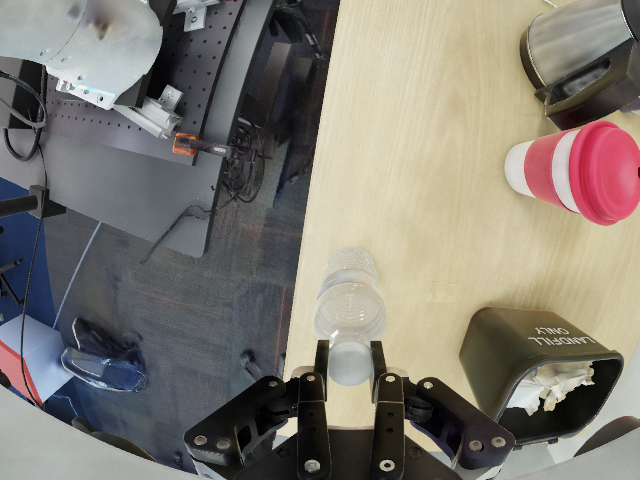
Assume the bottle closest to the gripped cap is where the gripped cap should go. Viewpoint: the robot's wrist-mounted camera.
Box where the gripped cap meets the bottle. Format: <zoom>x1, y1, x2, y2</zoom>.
<zoom>300, 280, 430, 410</zoom>
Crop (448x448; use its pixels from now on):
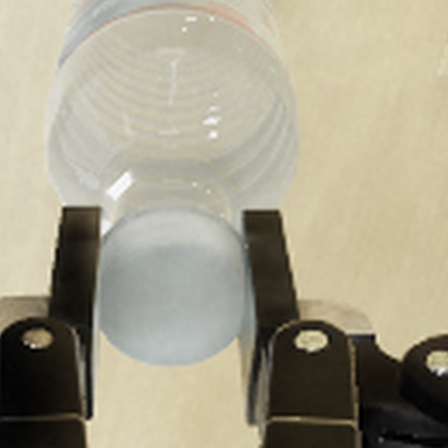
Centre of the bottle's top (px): (170, 230)
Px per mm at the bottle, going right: 4.7
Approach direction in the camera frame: [0.09, -0.22, 0.97]
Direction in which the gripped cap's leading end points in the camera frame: [0.08, -0.16, 0.98]
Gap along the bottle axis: 31.0 mm
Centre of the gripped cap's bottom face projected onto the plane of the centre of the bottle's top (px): (172, 186)
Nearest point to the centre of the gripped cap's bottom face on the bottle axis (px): (169, 318)
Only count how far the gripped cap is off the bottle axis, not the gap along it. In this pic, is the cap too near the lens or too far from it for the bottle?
Too near
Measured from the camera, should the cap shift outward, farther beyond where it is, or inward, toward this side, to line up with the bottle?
Outward
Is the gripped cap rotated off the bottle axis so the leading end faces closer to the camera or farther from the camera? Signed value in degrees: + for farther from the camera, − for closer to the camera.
+4
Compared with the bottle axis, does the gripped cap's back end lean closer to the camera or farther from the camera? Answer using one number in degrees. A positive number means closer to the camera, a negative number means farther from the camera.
+4
